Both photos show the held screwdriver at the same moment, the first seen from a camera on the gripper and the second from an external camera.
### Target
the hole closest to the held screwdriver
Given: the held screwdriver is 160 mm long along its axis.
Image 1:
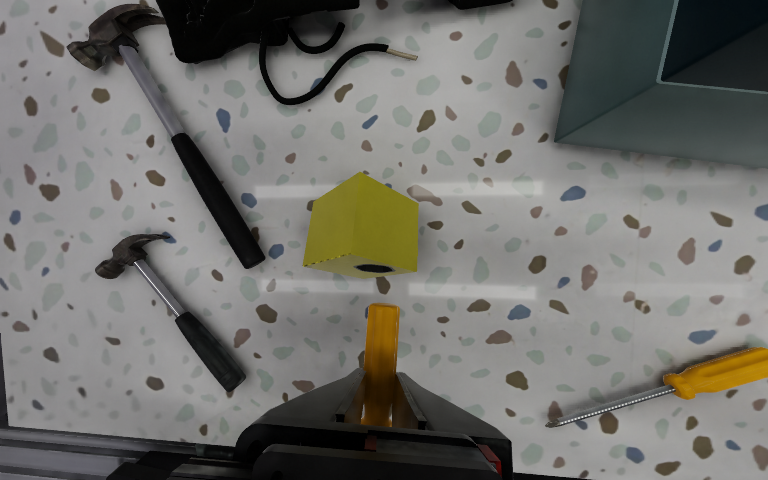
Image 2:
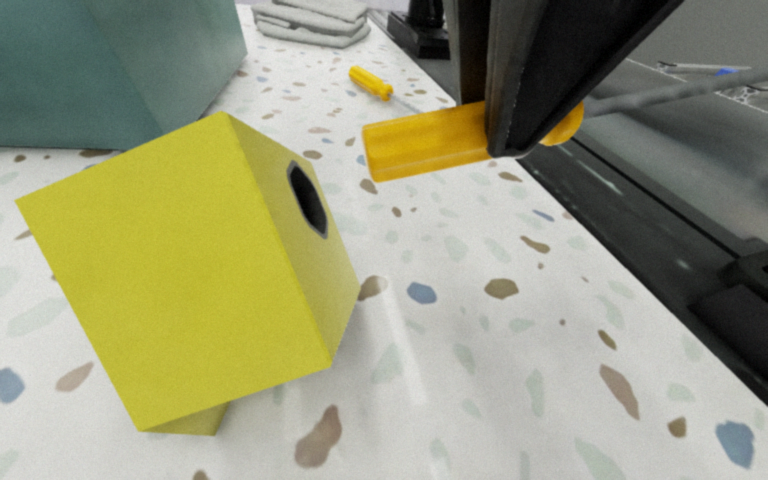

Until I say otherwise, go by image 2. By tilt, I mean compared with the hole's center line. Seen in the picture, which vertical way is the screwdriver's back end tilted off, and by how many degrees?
Down, 9.4°
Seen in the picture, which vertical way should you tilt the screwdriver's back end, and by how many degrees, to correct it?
Up, 9.4°
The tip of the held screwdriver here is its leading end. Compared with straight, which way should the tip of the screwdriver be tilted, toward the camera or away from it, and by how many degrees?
Away from the camera, 5.1°
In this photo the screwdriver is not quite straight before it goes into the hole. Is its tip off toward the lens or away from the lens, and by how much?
Toward the lens, 5.1°
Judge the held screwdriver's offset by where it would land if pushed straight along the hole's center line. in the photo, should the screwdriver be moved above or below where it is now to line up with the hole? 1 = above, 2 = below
2
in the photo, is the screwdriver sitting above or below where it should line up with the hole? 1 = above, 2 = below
1
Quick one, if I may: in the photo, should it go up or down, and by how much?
Down, 6.3 mm
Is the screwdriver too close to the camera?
No.
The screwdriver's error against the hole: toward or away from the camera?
Away
